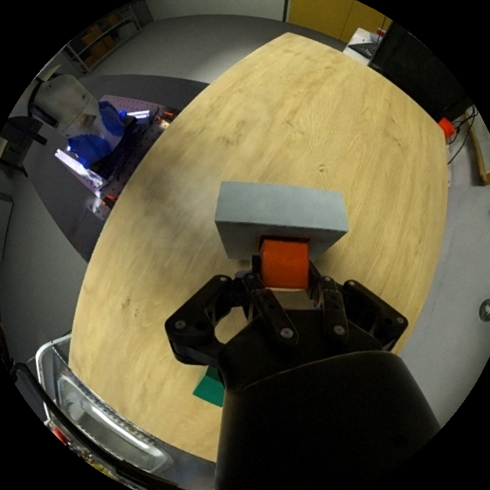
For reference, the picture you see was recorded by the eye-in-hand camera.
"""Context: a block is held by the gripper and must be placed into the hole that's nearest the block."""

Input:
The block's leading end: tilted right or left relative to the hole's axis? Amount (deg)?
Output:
1° right
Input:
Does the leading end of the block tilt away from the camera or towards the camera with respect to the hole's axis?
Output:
Towards
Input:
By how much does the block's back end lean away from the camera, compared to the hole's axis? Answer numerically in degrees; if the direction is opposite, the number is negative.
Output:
4
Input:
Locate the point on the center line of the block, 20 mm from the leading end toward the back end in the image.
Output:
(281, 268)
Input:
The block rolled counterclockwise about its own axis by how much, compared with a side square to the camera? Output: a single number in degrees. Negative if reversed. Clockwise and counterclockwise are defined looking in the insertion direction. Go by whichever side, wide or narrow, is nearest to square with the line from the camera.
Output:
-12
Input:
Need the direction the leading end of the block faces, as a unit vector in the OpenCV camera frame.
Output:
[0.09, -0.96, 0.28]
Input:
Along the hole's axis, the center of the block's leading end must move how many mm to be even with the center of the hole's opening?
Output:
1.3 mm
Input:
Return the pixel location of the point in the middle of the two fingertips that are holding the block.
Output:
(280, 265)
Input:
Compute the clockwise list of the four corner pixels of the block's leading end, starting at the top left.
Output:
(263, 238), (309, 242), (296, 253), (259, 250)
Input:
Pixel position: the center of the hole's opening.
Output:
(282, 245)
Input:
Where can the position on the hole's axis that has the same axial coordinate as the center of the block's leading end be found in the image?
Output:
(282, 246)
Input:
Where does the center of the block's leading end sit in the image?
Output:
(282, 246)
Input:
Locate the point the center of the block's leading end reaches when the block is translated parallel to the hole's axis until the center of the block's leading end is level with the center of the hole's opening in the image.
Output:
(282, 245)
